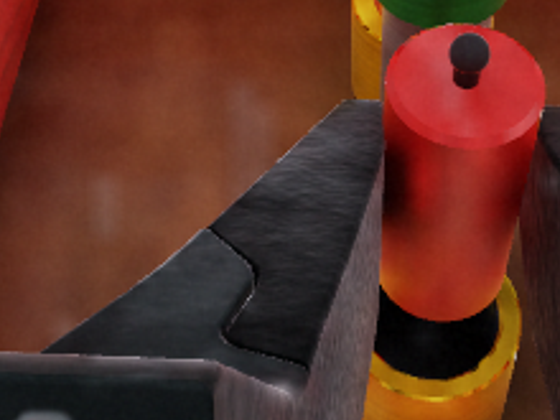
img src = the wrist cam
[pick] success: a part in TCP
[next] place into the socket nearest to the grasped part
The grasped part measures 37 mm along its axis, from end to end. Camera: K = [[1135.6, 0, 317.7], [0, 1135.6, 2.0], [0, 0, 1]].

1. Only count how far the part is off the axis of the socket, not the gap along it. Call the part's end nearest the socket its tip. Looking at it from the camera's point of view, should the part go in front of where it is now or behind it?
front
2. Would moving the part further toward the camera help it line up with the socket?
Yes
